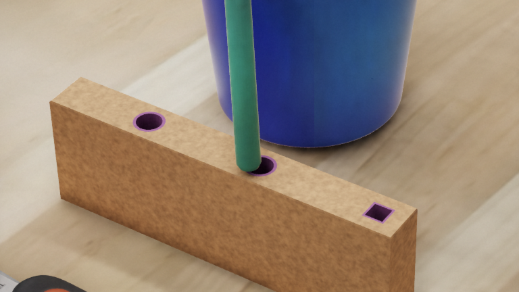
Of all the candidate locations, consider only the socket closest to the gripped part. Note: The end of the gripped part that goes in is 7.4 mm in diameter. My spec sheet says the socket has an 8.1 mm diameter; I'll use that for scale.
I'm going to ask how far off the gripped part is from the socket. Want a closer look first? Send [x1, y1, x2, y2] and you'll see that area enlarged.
[170, 70, 300, 200]
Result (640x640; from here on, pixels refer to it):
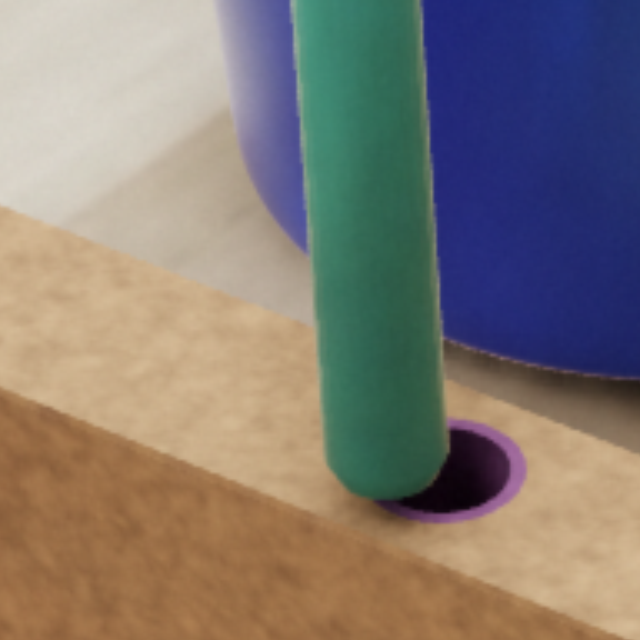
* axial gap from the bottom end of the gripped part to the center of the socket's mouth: 1.0 mm
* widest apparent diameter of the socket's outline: 137 px
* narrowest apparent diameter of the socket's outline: 85 px
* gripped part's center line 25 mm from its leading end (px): (361, 91)
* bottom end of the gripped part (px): (388, 477)
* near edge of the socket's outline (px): (444, 513)
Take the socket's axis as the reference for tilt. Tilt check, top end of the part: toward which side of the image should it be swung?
Right
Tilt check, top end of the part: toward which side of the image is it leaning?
Left
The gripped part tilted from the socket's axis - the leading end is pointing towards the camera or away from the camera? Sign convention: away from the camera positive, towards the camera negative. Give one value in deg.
-12
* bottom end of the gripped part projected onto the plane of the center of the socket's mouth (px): (388, 490)
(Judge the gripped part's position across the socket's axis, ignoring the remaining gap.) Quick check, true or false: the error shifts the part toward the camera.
True
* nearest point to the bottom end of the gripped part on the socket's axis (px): (442, 457)
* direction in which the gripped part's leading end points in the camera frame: [0.06, 0.89, 0.45]
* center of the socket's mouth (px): (442, 470)
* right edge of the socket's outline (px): (511, 468)
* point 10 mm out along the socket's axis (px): (438, 336)
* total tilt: 12 deg
